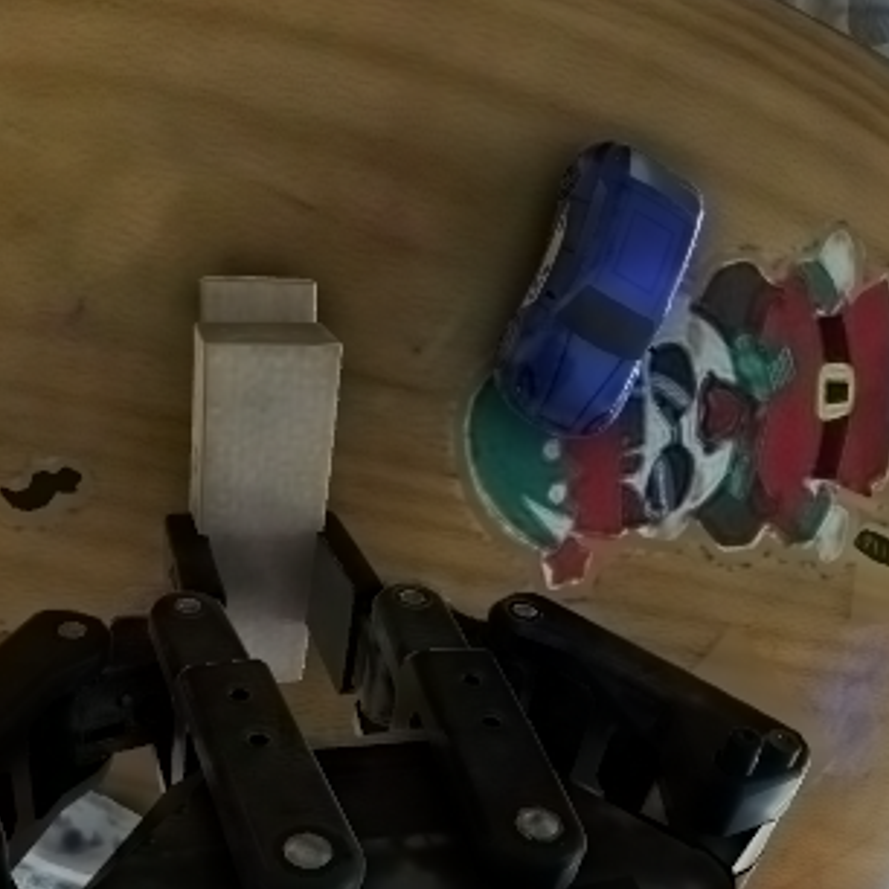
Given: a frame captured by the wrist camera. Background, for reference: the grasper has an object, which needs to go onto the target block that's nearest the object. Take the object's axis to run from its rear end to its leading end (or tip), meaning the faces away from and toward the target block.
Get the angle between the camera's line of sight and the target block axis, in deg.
15 degrees
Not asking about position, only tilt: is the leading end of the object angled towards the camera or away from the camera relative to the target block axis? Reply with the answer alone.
Towards
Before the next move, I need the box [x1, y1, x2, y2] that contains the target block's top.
[192, 277, 318, 614]
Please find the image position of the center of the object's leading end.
(248, 498)
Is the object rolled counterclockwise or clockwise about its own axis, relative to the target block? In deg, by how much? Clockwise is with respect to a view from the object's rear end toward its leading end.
0 degrees
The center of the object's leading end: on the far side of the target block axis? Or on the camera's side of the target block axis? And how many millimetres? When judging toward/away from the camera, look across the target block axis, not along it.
Far side, 6.3 mm
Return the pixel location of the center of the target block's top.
(253, 453)
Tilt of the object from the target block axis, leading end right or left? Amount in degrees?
Left, 11 degrees
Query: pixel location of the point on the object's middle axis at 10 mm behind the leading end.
(257, 522)
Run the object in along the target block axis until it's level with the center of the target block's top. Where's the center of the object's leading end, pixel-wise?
(249, 481)
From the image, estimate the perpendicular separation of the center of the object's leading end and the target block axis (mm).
6.4 mm
